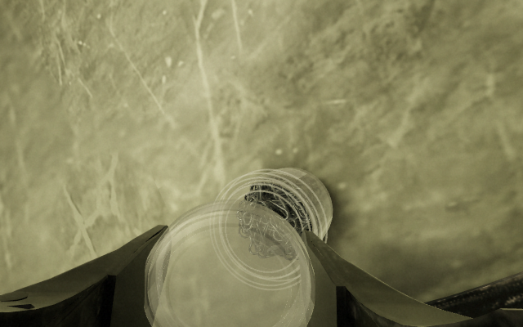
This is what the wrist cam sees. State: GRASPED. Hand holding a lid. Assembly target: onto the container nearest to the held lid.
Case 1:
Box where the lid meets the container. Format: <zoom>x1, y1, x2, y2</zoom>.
<zoom>90, 17, 400, 327</zoom>
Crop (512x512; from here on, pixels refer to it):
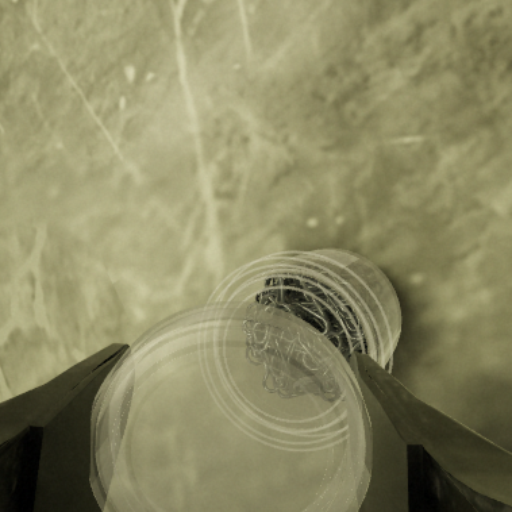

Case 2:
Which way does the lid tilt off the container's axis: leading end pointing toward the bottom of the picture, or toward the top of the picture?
Up

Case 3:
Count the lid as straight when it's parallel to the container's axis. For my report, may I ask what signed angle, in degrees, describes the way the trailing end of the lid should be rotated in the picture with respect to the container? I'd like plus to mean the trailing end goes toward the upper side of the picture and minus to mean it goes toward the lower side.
+3°

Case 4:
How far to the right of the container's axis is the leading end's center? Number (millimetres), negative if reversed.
3.7

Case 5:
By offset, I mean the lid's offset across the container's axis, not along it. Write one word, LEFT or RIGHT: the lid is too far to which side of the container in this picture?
RIGHT

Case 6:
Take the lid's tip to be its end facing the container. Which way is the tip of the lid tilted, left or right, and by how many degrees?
Left, 21 degrees

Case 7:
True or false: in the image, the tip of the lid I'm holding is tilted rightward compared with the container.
False

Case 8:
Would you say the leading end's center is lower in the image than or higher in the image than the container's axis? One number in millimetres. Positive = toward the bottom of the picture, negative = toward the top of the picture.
3.4

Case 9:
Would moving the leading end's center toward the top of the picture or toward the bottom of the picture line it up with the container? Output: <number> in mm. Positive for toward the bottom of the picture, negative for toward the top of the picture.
-3.4
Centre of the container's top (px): (284, 355)
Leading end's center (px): (234, 427)
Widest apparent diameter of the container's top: 167 px
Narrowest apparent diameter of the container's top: 147 px
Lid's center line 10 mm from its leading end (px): (230, 451)
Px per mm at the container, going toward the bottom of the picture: 3.3
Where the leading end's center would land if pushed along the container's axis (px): (296, 368)
